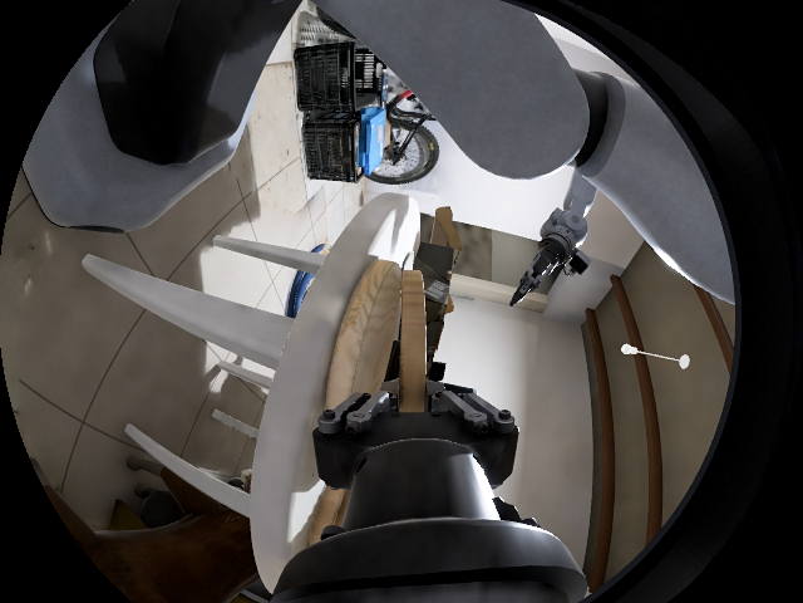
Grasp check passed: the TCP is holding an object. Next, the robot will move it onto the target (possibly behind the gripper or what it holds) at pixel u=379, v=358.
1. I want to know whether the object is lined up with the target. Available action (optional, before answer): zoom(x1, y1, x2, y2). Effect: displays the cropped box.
zoom(210, 130, 600, 520)
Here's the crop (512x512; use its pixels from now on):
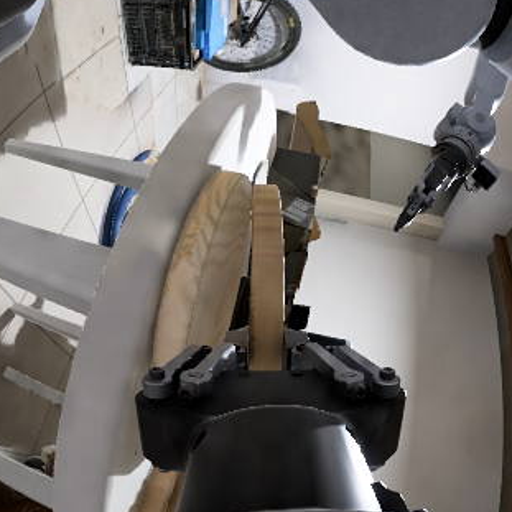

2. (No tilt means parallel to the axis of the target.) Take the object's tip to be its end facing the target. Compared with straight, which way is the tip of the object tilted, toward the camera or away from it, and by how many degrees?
Toward the camera, 3°

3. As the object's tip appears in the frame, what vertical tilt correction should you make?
Tip tilted up

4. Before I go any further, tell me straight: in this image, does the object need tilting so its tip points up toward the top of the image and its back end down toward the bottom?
Yes

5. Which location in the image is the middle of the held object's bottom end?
(250,308)

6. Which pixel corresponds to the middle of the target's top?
(222,300)

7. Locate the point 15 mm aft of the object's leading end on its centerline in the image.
(268,308)

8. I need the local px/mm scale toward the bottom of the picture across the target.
1.2

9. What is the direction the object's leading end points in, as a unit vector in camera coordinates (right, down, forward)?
[-1.00, -0.02, 0.01]

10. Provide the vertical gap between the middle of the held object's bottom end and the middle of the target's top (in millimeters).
22.8 mm

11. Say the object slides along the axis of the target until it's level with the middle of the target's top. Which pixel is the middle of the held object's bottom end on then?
(224,302)
